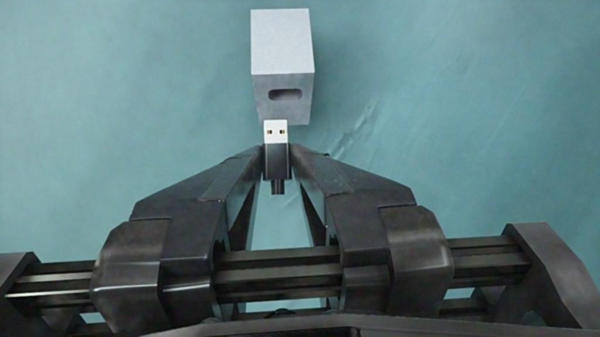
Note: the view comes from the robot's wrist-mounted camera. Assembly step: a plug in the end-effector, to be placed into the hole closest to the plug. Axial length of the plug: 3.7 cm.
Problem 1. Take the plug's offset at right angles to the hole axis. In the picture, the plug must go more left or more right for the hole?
More right
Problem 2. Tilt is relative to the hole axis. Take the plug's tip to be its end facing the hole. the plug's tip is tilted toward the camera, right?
yes
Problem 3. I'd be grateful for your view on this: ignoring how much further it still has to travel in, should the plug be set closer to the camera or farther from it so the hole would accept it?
closer
